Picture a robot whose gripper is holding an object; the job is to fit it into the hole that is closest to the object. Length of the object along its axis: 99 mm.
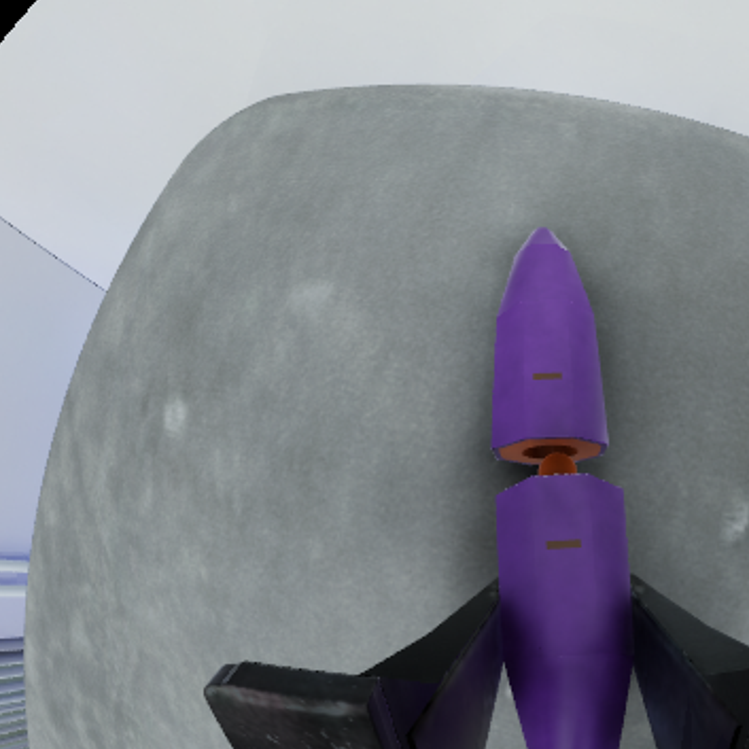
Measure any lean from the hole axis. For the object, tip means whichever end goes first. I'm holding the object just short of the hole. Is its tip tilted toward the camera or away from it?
Away from the camera.
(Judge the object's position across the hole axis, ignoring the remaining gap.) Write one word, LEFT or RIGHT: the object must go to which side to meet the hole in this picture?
LEFT
